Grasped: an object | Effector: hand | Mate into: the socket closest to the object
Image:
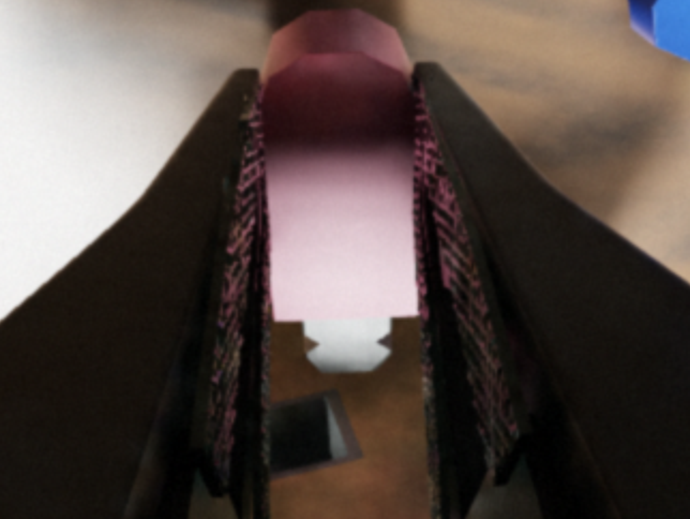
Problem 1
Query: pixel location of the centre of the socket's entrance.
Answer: (271, 440)

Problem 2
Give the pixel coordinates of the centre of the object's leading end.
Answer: (348, 361)

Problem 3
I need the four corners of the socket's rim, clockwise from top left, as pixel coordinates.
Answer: (197, 424), (326, 396), (348, 455), (211, 486)

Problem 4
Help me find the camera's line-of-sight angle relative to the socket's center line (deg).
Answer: 32 deg

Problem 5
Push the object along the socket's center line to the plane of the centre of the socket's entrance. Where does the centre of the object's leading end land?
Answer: (350, 396)

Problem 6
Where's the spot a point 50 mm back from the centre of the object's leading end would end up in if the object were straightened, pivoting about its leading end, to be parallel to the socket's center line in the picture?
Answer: (338, 103)

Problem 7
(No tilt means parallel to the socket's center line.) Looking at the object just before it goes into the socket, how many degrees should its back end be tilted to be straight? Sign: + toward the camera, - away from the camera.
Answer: +2°

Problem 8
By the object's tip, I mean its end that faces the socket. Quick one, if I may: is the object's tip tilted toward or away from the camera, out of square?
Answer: Toward

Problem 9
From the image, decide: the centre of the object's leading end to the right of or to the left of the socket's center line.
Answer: right

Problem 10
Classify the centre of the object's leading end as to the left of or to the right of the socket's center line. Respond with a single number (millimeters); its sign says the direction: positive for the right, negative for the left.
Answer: 13

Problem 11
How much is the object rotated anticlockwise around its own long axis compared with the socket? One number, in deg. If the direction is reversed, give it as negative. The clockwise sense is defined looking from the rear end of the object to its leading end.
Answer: -16

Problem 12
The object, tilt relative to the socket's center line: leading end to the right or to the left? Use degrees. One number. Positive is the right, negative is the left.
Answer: 0

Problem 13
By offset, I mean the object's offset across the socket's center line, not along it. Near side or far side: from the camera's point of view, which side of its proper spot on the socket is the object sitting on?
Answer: Far side

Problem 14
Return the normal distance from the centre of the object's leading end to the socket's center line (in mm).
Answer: 15 mm
